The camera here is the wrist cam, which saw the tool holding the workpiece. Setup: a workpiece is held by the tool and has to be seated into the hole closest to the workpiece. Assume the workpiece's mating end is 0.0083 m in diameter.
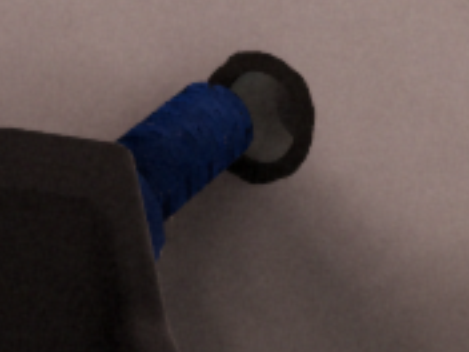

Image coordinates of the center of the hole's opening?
(257, 117)

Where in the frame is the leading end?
(214, 120)

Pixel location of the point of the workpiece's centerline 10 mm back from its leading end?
(161, 164)

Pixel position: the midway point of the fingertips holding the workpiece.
(35, 218)

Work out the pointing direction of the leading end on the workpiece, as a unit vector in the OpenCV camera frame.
[0.47, -0.31, 0.83]

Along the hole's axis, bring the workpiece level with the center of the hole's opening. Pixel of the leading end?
(228, 116)

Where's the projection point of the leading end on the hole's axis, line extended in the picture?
(243, 121)

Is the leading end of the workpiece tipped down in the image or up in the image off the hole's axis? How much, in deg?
15 deg up

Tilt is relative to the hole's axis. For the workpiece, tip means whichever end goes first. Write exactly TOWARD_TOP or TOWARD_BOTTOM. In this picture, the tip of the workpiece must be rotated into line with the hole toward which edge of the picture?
TOWARD_BOTTOM

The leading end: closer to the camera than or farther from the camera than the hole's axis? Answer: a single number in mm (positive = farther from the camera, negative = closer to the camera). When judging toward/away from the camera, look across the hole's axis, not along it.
3.2

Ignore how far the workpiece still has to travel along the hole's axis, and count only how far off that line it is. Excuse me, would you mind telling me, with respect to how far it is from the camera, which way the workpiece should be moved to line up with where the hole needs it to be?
Nearer the camera
